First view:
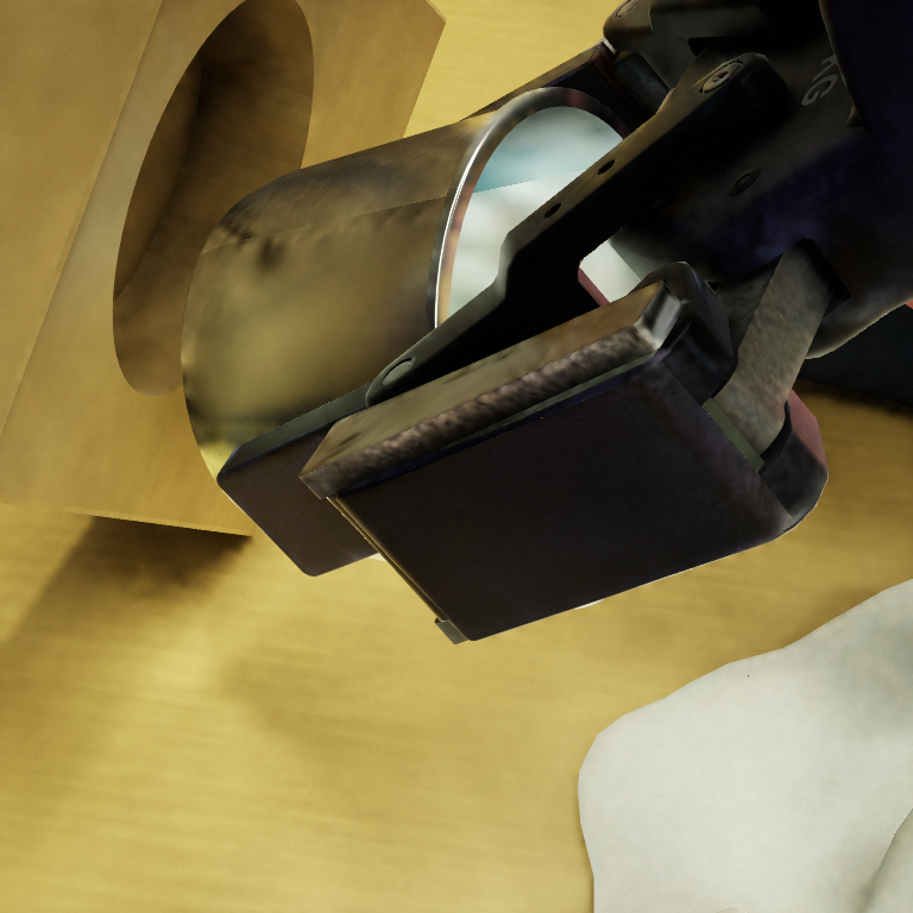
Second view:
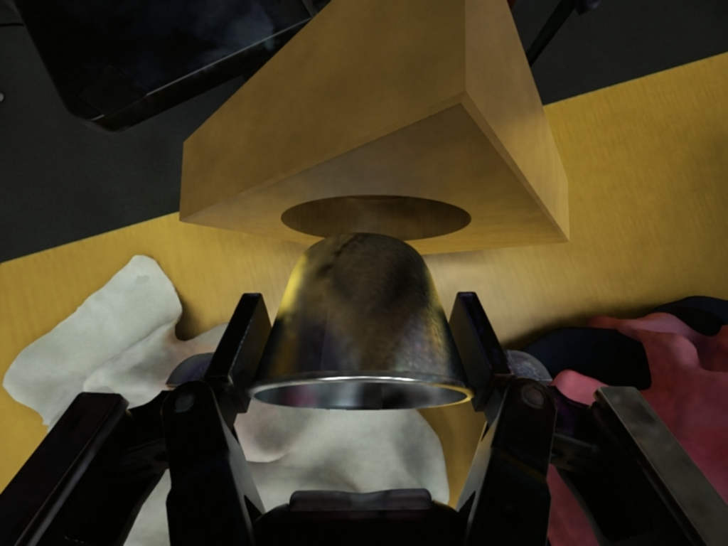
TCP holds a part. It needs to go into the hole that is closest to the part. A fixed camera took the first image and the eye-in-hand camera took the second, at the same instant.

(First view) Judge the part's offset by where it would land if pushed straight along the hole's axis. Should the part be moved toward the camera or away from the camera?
toward the camera
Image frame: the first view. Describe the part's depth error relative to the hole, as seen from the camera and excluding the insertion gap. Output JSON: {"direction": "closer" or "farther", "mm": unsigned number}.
{"direction": "farther", "mm": 15.6}
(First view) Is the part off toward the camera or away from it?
away
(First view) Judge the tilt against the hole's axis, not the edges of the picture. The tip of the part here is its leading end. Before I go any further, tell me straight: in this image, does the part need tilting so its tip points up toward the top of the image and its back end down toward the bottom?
Yes
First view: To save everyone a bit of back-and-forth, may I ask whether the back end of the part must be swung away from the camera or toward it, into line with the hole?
Away
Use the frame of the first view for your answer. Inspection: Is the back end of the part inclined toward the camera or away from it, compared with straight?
The back end is inclined 20° toward the camera.
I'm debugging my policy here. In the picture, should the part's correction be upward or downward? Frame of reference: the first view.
Upward
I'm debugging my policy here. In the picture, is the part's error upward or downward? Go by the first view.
Downward
